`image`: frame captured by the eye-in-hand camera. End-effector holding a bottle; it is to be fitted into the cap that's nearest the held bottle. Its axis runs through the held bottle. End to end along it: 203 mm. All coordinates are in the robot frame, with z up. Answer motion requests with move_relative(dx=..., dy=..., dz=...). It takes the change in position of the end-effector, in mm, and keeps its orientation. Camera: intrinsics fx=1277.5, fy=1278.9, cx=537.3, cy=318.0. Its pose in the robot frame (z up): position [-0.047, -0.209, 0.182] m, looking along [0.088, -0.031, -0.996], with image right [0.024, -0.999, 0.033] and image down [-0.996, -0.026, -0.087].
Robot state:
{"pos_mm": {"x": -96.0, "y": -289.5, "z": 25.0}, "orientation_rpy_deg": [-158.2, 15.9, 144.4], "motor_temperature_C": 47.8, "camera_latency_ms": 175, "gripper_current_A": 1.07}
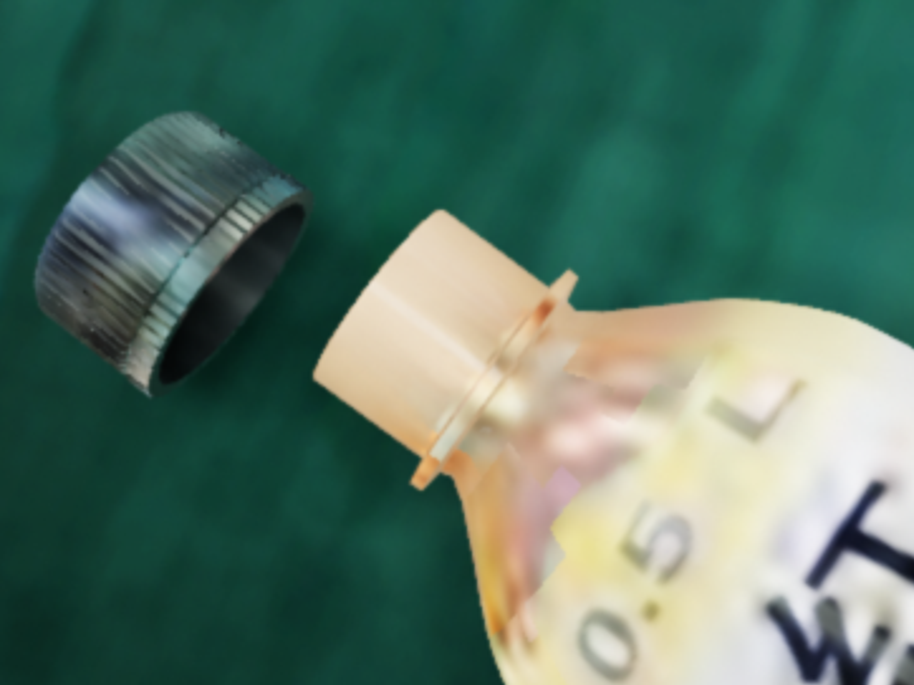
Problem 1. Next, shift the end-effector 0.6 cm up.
move_relative(dx=0.0, dy=0.0, dz=6.0)
